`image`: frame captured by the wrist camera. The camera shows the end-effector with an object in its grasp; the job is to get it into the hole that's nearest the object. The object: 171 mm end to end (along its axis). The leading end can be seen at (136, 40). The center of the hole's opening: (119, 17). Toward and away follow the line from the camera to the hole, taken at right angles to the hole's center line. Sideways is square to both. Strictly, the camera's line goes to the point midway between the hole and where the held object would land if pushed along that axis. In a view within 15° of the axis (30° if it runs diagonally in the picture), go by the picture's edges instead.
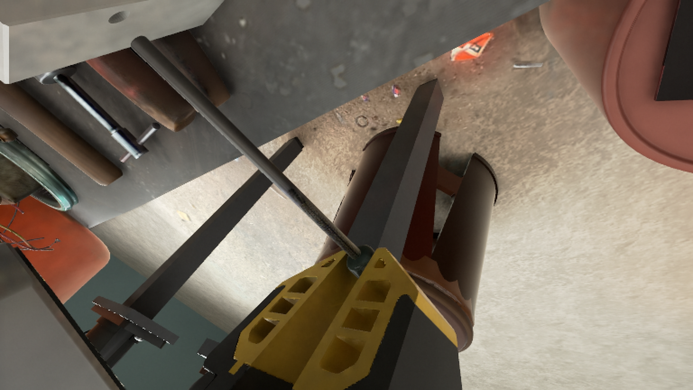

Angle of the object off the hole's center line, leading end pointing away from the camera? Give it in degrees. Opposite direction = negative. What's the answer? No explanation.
+5.6
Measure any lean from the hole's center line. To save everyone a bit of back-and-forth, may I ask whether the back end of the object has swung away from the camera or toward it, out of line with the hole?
Toward
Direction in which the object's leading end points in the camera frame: [-0.59, -0.69, -0.42]
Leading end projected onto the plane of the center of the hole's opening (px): (113, 12)
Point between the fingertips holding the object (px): (370, 254)
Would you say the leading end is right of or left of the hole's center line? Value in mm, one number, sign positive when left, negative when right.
+0.4
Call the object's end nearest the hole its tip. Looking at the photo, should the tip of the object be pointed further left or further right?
It should be pointed further right.
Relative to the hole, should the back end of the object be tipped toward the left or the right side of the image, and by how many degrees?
Toward the left side, 6.4 degrees
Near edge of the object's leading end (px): (134, 37)
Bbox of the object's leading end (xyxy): [128, 34, 144, 46]
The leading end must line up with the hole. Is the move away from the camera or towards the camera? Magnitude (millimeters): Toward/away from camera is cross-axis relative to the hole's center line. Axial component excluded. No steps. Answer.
Away, 4.0 mm
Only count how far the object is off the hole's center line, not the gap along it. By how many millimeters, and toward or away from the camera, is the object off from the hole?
4.0 mm toward the camera.
